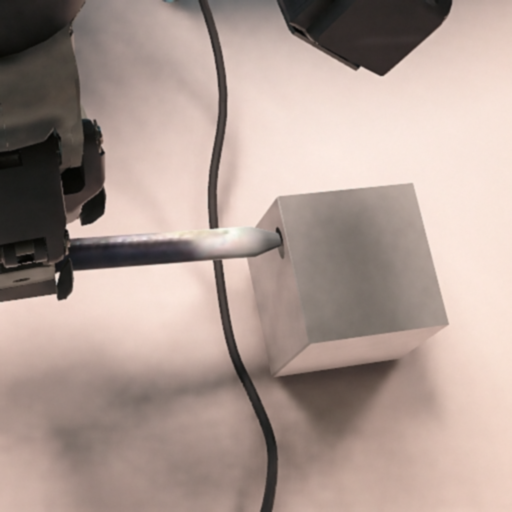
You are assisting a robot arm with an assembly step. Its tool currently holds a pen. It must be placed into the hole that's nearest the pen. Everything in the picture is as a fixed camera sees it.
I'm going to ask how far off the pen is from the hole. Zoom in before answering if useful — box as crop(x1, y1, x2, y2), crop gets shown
crop(180, 150, 360, 330)
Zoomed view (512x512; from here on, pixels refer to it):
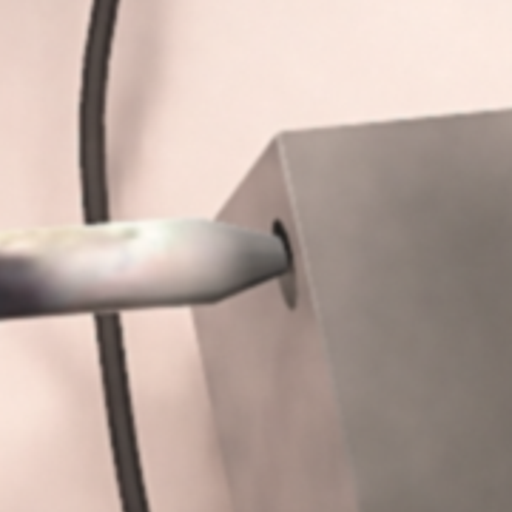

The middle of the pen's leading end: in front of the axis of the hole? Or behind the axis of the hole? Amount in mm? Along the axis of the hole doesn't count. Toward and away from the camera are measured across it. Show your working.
Leading end at (281, 255), hole at (284, 264)
Gap along the axis ≈ 2.5 mm
Pushed straight in, it lands at (300, 253)
Its miss has a component of 16.9 px toward the viewer
Scale that way ≈ 2.66 px/mm
Offset = 16.9 / 2.66 = 6.4 mm
=> in front, 6.4 mm

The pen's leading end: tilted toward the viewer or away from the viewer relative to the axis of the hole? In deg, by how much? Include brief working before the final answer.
If it were straight, the pen would be seen about 71° from end-on
It's seen about 64° from end-on
Its rear end leans 71 - 64 = 7° toward the viewer, so its leading end points away from the viewer
=> away, 7°
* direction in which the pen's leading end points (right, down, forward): [0.91, -0.07, 0.42]
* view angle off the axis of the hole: 71°
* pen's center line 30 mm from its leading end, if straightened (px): (44, 281)
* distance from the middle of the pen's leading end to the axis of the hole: 6.5 mm
